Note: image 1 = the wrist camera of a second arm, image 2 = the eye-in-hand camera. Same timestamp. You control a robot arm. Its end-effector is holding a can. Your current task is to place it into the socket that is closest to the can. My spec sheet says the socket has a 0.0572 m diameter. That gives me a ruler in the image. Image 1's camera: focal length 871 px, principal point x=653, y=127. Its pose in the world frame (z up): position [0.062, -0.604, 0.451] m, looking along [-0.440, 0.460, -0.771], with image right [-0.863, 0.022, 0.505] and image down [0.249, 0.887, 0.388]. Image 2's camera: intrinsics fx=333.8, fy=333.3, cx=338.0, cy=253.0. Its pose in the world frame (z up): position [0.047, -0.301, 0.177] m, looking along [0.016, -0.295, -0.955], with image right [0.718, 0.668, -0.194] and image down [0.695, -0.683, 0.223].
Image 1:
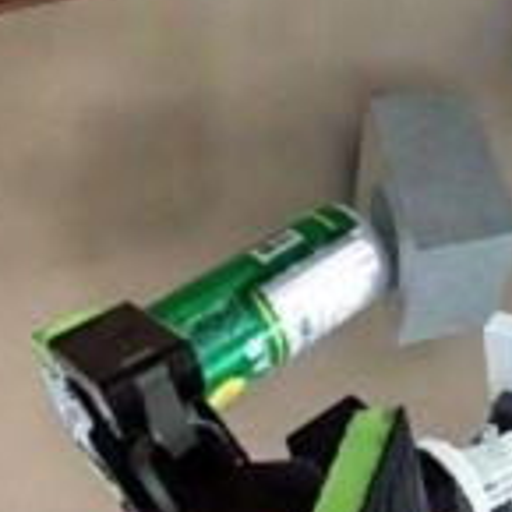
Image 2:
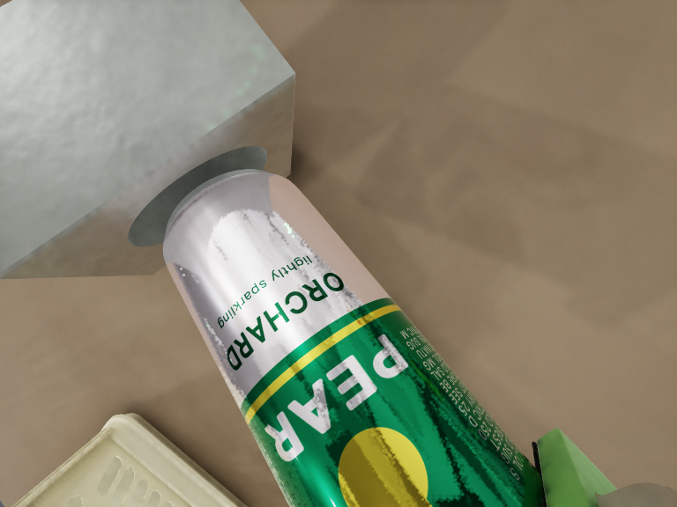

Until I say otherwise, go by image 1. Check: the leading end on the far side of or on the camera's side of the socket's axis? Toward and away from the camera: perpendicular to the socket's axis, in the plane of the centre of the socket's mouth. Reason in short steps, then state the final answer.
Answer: Image 1: leading end at x=357, y=245, socket at x=383, y=237
Image 2: leading end at x=232, y=221, socket at x=204, y=198
Let g be the gap along the axis, d the offset away from image 1's camera, and s the offset downward in image 1
s ≈ 1.9 mm
In image 1 it looks 13.1 mm out along the axis: 0.98 g + 0.21 d = 13.1
In image 2 it looks 2.7 mm across the axis (right is positive): 0.87 d + 0.49 s = 2.7
Solving: g = 12.9 mm, d = 2.0 mm
Answer: Far side
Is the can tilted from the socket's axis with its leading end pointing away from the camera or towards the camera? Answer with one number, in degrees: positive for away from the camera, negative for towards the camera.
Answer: 18
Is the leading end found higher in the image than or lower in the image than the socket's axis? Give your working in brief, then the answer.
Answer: Leading end at x=357, y=245, socket at x=383, y=237
Gap along the axis ≈ 12.9 mm
Pushed straight in, it lands at x=383, y=241
Its miss has a component of 3.7 px down in the image
Scale that way ≈ 1.99 px/mm
Offset = 3.7 / 1.99 = 1.9 mm
Answer: Lower
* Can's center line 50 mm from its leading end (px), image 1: x=269, y=301
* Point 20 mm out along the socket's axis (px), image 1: x=342, y=244
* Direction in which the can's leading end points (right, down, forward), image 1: [0.56, -0.41, 0.72]
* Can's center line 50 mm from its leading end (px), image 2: x=306, y=330
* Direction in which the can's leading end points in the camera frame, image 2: [-0.58, -0.71, 0.40]
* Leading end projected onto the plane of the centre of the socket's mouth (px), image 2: x=210, y=194
